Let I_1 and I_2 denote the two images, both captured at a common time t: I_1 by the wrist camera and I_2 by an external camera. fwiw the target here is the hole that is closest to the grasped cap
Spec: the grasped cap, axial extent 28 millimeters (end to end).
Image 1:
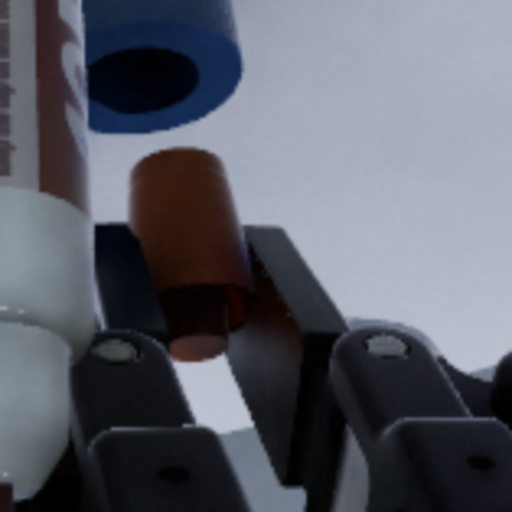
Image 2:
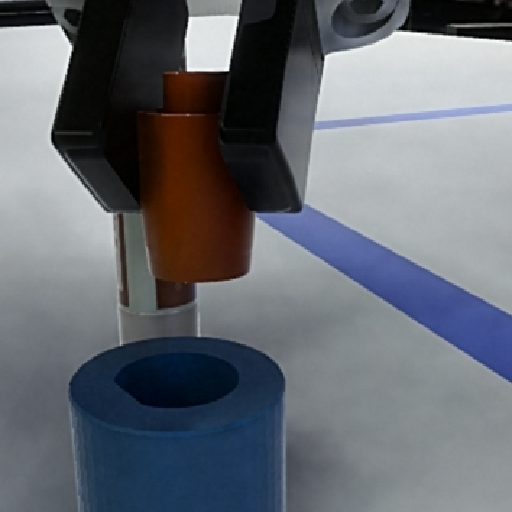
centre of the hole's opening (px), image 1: x=139, y=81
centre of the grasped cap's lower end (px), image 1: x=177, y=175
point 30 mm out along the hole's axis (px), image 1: x=158, y=257
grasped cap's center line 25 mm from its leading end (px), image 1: x=194, y=327
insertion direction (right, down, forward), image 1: [-0.03, -0.88, 0.47]
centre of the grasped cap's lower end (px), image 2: x=200, y=270
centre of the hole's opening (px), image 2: x=176, y=378
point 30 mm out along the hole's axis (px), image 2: x=168, y=185
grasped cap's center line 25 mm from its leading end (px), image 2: x=196, y=95
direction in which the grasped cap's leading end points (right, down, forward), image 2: [0.03, 0.97, 0.23]
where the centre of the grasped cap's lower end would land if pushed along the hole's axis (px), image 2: x=203, y=377
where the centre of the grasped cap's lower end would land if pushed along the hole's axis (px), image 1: x=165, y=77

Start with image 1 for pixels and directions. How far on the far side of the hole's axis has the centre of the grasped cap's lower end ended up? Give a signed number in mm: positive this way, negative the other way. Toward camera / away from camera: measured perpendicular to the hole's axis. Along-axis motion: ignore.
-0.3

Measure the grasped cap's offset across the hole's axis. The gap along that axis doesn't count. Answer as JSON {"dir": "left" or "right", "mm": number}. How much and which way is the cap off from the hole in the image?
{"dir": "right", "mm": 4.1}

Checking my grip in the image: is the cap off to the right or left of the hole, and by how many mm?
Right, 4.1 mm

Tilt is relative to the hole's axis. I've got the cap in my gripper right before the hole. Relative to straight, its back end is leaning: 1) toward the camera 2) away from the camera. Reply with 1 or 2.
1

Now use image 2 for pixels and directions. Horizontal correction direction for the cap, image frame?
left
